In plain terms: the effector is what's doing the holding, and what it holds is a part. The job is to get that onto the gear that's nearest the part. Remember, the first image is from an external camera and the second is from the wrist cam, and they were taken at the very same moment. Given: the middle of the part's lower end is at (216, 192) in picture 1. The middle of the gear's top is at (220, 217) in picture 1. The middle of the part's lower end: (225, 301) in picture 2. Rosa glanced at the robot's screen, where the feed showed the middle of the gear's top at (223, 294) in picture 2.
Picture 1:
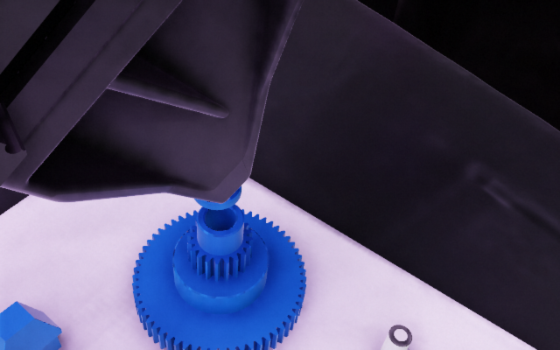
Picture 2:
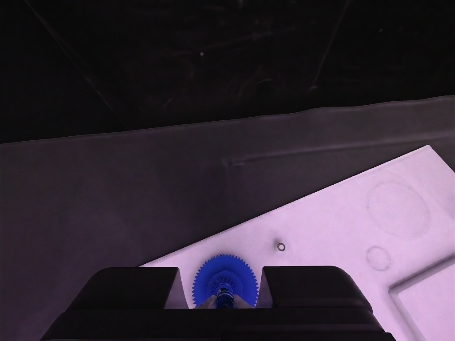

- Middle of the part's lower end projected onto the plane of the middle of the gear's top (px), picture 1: (216, 224)
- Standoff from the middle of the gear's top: 16 mm
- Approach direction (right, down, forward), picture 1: [-0.08, 0.68, 0.73]
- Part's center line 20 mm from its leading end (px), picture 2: (224, 307)
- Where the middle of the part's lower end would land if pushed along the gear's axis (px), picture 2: (225, 298)
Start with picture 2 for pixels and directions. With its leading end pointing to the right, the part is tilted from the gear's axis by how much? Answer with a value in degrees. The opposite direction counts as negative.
-1.1
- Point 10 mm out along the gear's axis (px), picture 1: (220, 196)
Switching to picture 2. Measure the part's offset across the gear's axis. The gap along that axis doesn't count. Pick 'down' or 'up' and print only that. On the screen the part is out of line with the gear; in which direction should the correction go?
up
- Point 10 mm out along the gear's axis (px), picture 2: (222, 296)
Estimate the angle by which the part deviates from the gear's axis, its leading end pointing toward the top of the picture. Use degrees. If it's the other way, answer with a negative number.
0.1
